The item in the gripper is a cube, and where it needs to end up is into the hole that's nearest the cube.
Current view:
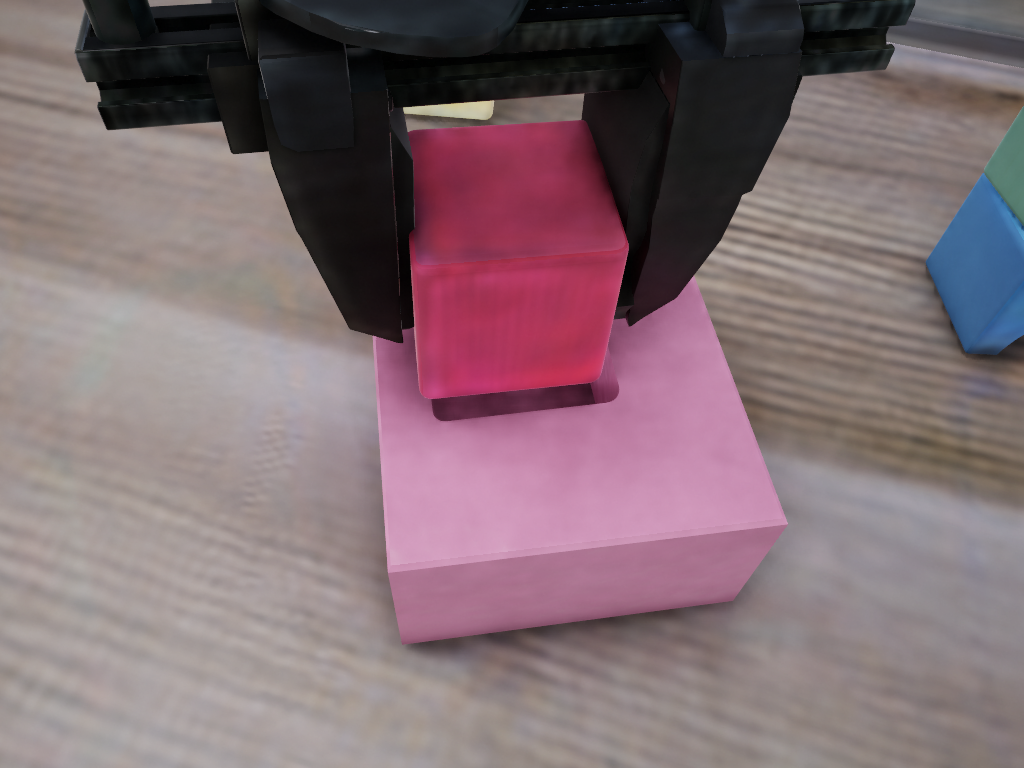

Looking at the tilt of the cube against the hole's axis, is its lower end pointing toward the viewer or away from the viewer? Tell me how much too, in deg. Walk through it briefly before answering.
If it were straight, the cube would be seen about 40° from end-on
It's seen about 41° from end-on
Its top leans 41 - 40 = 1° away from the viewer, so its lower end points toward the viewer
Answer: 1 degree toward
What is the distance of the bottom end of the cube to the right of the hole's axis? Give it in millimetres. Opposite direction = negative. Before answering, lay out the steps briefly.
Lower end at x=501, y=323, hole at x=515, y=335
Gap along the axis ≈ 5.5 mm
Pushed straight in, it lands at x=500, y=343
Its miss has a component of 14.6 px to the left
Scale that way ≈ 5.66 px/mm
Offset = 14.6 / 5.66 = 2.6 mm
Answer: -2.6
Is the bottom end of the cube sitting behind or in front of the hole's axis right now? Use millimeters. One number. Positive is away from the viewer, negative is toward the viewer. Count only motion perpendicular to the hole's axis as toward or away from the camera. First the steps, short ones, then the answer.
Lower end at x=501, y=323, hole at x=515, y=335
Gap along the axis ≈ 5.5 mm
Pushed straight in, it lands at x=500, y=343
Its miss has a component of 8.9 px toward the viewer
Scale that way ≈ 4.41 px/mm
Offset = 8.9 / 4.41 = 2.0 mm
Answer: -2.0
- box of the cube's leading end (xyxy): [408, 255, 604, 403]
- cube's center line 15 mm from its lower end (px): x=504, y=259
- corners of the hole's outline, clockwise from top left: x=417, y=274, x=584, y=261, x=623, y=403, x=433, y=422
